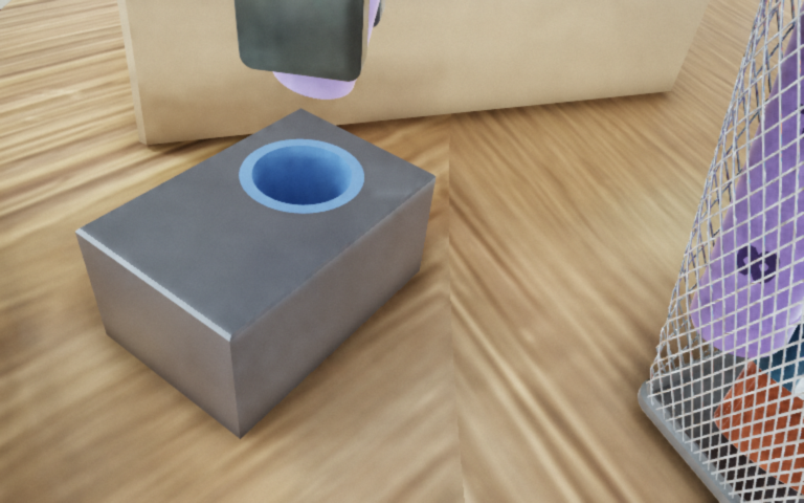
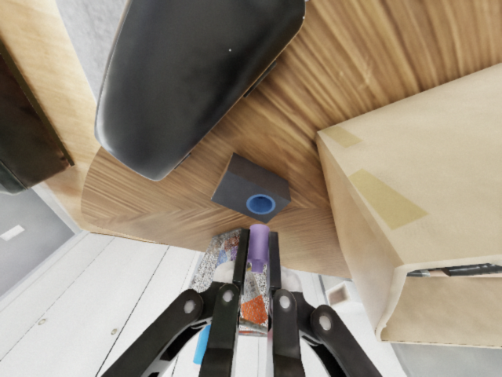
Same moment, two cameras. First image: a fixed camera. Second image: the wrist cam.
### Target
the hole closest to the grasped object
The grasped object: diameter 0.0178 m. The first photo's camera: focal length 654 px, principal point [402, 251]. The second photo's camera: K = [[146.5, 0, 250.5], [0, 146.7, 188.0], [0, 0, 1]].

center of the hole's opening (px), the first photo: [302, 173]
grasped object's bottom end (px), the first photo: [313, 75]
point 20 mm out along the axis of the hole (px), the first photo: [303, 93]
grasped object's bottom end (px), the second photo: [259, 228]
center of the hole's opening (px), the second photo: [260, 204]
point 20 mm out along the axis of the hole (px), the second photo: [260, 222]
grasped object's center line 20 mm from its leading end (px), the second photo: [258, 253]
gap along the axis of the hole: 24.4 mm
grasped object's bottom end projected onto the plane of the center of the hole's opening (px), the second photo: [260, 206]
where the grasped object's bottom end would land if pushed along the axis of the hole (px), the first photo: [311, 174]

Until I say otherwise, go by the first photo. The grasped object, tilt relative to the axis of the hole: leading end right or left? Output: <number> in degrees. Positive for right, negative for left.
-10

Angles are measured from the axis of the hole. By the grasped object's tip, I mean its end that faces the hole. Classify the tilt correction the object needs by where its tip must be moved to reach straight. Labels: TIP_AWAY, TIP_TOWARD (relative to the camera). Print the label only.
TIP_TOWARD

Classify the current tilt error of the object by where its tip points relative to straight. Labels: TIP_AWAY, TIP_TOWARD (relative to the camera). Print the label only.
TIP_AWAY

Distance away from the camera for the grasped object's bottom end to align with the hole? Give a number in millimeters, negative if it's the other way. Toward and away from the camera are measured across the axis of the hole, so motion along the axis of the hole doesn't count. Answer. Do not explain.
+0.4
